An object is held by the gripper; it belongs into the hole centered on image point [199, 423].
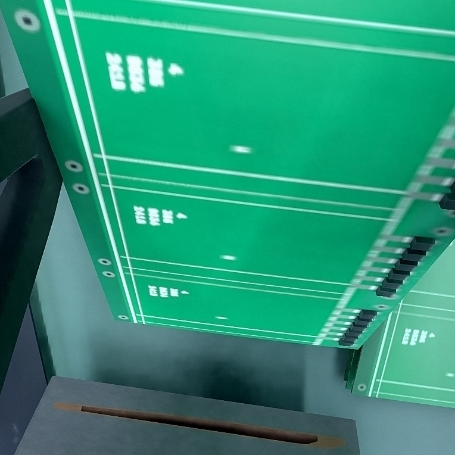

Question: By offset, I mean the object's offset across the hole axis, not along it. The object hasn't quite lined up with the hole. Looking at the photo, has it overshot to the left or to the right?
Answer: It has overshot to the right.
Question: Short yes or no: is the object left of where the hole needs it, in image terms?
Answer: No
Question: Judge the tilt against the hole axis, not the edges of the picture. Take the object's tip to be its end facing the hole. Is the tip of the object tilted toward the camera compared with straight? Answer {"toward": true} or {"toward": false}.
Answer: {"toward": false}
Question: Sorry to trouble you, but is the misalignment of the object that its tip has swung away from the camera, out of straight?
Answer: Yes
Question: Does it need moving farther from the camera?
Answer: No.
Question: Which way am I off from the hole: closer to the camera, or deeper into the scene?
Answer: Deeper into the scene.
